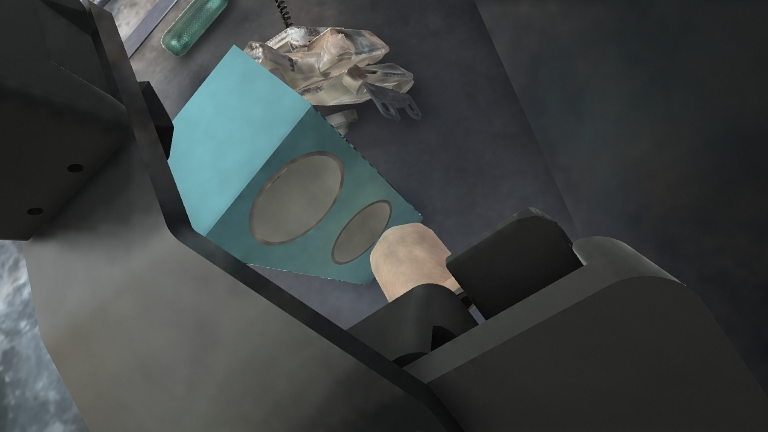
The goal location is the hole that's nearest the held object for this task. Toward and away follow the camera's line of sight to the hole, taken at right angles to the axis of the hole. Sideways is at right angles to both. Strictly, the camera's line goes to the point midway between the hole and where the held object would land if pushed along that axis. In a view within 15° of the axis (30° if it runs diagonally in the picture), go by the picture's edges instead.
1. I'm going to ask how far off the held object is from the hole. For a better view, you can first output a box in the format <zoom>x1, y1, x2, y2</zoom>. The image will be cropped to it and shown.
<zoom>320, 140, 500, 320</zoom>
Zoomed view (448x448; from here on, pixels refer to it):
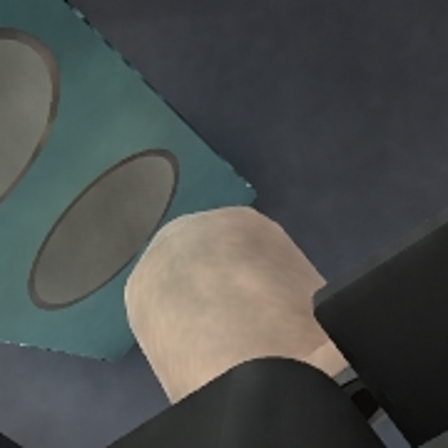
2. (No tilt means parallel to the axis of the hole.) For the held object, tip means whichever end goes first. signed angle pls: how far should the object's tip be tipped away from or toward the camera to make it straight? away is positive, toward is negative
-6°
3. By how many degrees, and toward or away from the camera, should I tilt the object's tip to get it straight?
6 degrees, toward the camera.
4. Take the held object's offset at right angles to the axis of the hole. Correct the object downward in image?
Yes
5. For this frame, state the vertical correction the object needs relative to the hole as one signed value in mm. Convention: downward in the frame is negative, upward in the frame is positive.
-7.8 mm
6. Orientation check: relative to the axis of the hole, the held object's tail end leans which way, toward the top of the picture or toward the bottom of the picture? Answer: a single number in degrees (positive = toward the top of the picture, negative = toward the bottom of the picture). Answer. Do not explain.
-13
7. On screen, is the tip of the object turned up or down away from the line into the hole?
up
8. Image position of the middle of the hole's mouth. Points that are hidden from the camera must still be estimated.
[107, 231]
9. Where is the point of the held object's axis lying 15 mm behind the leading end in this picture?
[220, 299]
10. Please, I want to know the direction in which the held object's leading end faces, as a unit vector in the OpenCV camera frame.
[-0.49, -0.72, 0.49]
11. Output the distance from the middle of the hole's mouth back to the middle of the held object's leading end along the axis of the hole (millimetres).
9.6
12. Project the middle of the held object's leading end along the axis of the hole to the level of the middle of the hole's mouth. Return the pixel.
[137, 199]
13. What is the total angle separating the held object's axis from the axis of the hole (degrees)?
15
